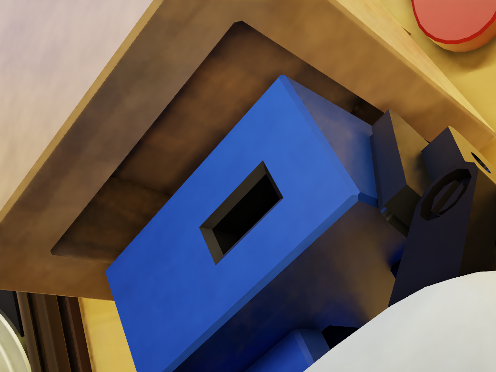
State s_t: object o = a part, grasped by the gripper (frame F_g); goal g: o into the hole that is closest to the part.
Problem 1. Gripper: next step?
Shift the part 3.8 mm left and 7.8 mm closer to the camera. Then slide it straight in.

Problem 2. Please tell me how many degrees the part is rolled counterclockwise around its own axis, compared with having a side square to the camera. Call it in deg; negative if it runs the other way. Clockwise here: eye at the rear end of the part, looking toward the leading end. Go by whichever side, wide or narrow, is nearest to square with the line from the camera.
27

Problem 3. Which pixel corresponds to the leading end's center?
(298, 215)

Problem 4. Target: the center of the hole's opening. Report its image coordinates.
(270, 195)

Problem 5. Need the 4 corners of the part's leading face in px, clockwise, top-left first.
(279, 70), (454, 172), (309, 298), (101, 270)

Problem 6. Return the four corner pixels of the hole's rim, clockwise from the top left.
(237, 17), (442, 150), (287, 291), (47, 254)

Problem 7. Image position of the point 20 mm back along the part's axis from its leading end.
(333, 277)

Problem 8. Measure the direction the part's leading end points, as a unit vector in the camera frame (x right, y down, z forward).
[-0.42, -0.76, 0.50]

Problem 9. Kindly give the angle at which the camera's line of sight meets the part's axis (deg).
58

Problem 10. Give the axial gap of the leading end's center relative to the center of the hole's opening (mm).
4.5

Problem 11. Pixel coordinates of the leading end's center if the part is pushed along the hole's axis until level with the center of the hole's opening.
(291, 203)
